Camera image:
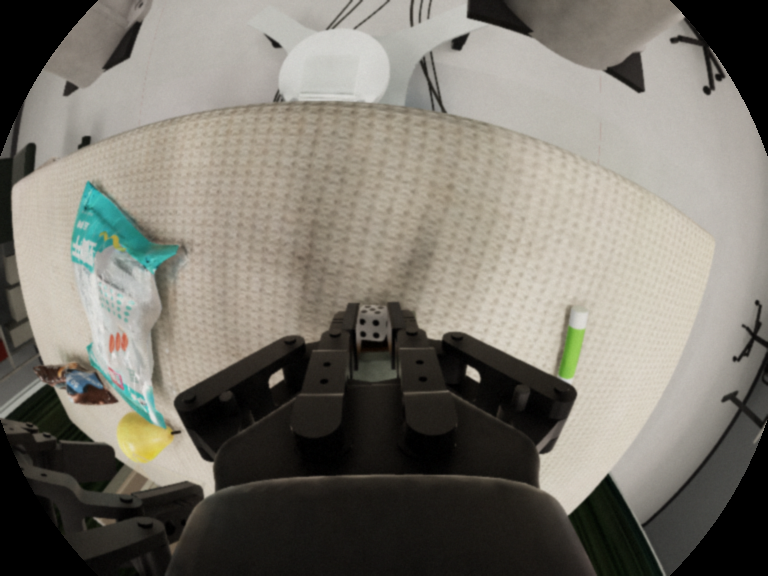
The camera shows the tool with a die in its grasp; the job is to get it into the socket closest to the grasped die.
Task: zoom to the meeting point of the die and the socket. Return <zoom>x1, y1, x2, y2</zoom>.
<zoom>310, 280, 410, 380</zoom>
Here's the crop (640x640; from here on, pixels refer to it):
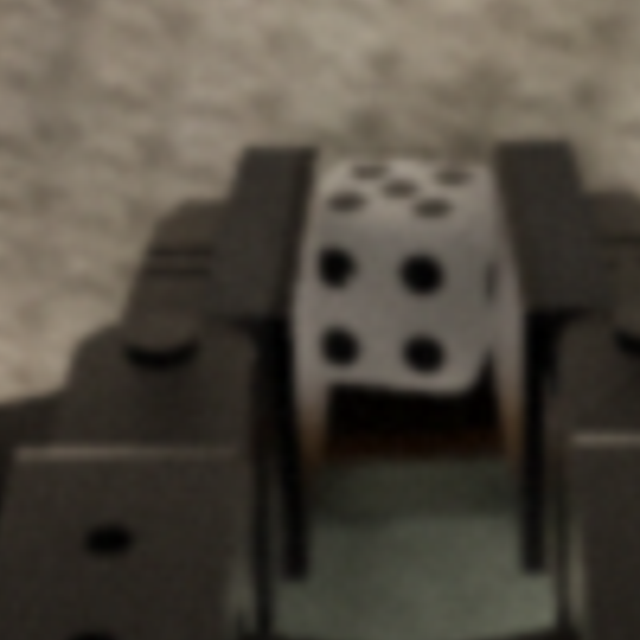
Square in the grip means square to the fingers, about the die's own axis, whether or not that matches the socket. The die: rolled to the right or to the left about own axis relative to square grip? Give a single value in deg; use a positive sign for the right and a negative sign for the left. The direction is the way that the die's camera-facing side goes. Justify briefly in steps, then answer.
Across its leading end, its midline runs from (321, 346) to (490, 361)
Square in the fingers, that would run from (318, 355) to (492, 351)
So it's rolled about 14° to the left
Answer: -14
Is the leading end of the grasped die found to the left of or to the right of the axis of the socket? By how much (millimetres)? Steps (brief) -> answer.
Leading end at (405, 353), socket at (404, 397)
Gap along the axis ≈ 4.1 mm
Pushed straight in, it lands at (409, 394)
Its miss has a component of 5.4 px to the right
Scale that way ≈ 11.15 px/mm
Offset = 5.4 / 11.15 = 0.5 mm
Answer: 0.5 mm right
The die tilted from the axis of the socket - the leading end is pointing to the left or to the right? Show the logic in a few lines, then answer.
Leading end at (405, 353)
10 mm back along its center line: (402, 251)
If it were straight, that would be at (394, 251)
The difference has a component of 7.9 px to the right
At about 11.54 px/mm, that's 7.9 / 11.54 = 0.7 mm
Its back end leans asin(0.7 / 10) = 4° that way, so its leading end points to the left
Answer: left
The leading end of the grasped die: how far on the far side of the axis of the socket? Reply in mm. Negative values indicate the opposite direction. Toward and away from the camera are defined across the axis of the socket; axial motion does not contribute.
0.4
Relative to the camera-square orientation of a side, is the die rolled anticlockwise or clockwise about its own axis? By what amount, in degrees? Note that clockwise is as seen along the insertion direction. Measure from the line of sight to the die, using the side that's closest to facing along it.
15° clockwise
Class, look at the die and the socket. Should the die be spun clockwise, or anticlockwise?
anticlockwise
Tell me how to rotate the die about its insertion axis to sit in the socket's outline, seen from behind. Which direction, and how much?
Counterclockwise, 10 degrees
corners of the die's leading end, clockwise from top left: (345, 309), (507, 323), (471, 402), (296, 385)
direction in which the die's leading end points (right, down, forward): [0.01, 0.95, 0.30]
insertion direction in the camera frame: [0.08, 0.95, 0.30]
